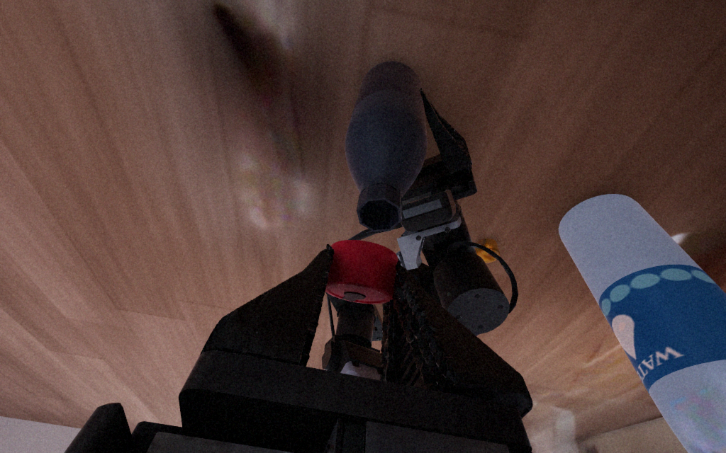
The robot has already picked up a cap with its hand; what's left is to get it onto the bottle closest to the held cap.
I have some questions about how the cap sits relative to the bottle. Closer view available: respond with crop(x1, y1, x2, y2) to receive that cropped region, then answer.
crop(280, 140, 480, 340)
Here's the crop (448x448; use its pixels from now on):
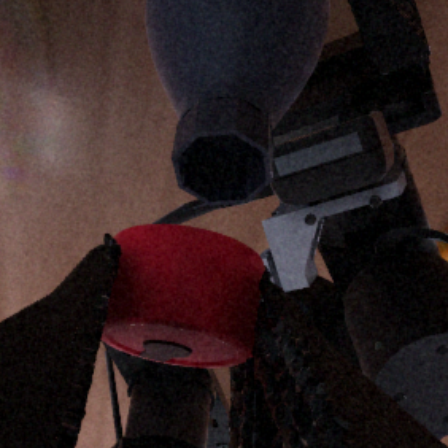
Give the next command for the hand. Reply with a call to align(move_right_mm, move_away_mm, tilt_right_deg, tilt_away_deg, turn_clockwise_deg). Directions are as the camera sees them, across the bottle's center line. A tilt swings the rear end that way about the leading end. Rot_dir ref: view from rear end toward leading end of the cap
align(5.7, 10.2, 3, -21, 0)
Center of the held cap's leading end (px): [187, 256]
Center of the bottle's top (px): [222, 169]
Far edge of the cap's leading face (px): [187, 282]
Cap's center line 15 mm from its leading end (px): [175, 326]
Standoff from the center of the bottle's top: 0.0406 m
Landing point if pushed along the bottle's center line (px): [202, 135]
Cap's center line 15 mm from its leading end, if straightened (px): [179, 314]
